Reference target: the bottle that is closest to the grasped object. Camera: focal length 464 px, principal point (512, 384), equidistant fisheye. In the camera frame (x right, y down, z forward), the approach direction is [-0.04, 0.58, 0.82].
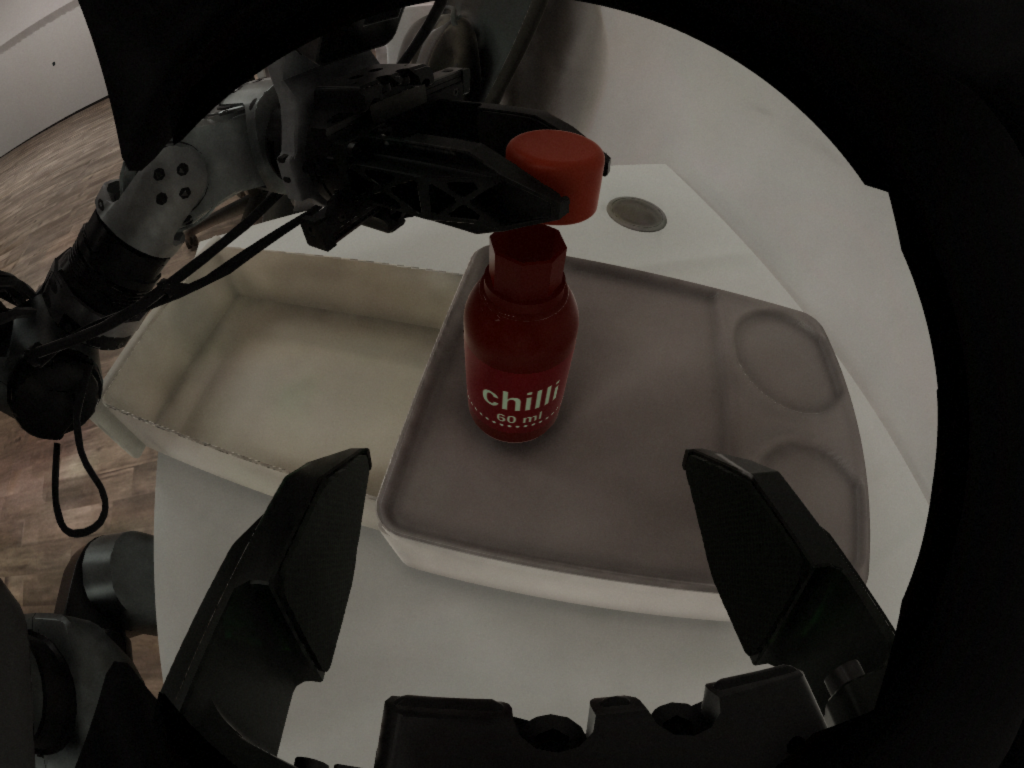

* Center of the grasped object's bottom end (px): (551, 200)
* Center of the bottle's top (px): (528, 241)
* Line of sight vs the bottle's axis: 53.0°
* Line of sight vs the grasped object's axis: 59.5°
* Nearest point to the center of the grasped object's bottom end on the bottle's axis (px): (530, 219)
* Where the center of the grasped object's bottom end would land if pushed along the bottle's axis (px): (548, 222)

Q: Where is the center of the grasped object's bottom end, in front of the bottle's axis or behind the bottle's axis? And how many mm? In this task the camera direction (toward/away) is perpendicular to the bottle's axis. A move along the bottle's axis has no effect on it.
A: 12.4 mm behind

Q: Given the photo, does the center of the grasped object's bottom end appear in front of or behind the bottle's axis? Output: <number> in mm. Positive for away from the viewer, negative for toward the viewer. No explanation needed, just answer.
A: 12.4

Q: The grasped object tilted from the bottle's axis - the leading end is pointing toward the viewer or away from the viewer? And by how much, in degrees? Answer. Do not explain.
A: 1.2° toward
